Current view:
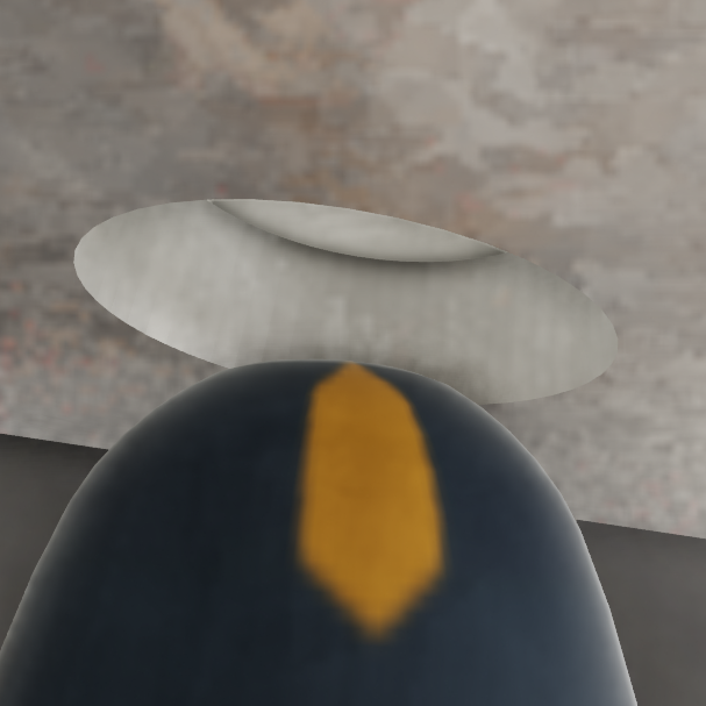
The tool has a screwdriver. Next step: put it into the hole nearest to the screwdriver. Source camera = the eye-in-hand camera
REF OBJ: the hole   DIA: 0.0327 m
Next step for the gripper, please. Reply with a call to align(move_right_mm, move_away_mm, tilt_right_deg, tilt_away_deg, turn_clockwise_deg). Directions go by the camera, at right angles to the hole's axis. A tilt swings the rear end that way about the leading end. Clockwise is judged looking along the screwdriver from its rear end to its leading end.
align(-0.2, 0.0, -6, -3, 0)
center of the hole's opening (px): (338, 330)
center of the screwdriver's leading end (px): (333, 376)
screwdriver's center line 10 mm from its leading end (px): (322, 558)
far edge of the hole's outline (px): (328, 392)
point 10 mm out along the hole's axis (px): (309, 499)
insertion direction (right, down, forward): [0.16, -0.87, 0.47]
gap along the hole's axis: 2.9 mm
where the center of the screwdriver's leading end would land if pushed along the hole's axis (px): (341, 330)
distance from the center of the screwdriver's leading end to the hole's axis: 0.2 mm
